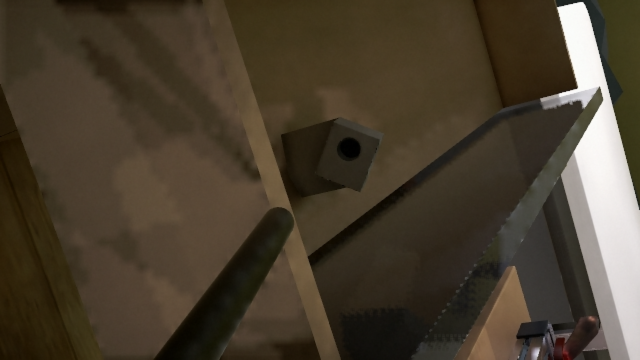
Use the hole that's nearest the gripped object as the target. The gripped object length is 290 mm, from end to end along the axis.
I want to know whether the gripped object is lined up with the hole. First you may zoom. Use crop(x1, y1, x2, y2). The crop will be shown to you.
crop(200, 100, 400, 300)
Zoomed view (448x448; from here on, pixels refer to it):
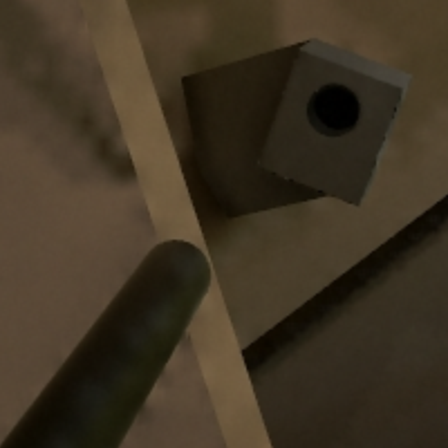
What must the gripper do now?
Swing the gripped object's back end 3° left, pivoting on its leading end. Shift the gripped object 1.7 mm left and 2.7 mm down in the image. Then slide it straight in.
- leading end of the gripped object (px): [176, 274]
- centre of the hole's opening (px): [333, 110]
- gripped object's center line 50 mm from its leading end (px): [89, 402]
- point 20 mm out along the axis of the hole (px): [322, 122]
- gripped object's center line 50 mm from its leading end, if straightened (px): [65, 392]
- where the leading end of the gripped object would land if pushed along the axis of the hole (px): [339, 100]
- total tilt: 3°
